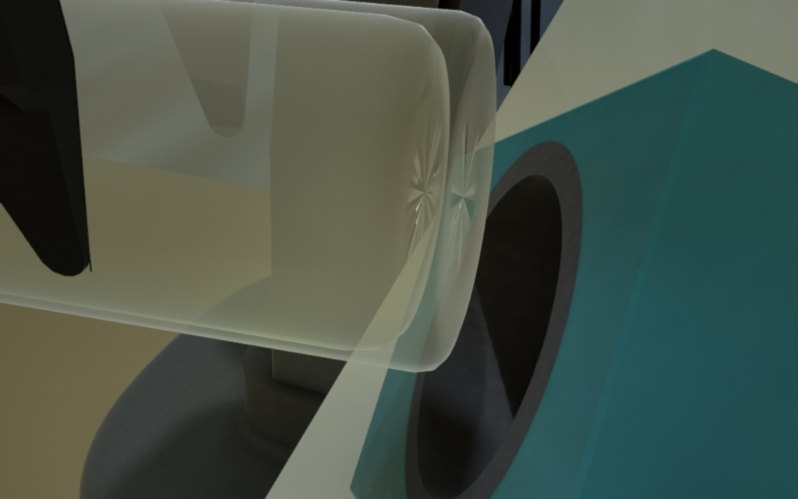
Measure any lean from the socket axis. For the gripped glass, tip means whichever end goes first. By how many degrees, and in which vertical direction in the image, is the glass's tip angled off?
11° up
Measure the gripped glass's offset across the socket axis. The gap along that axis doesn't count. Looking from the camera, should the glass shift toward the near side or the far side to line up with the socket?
Far side
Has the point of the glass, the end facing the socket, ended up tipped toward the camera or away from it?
Toward the camera
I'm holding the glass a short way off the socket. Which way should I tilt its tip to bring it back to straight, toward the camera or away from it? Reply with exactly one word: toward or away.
away
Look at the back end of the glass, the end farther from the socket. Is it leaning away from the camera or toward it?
Away
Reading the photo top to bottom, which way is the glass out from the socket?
Toward the top
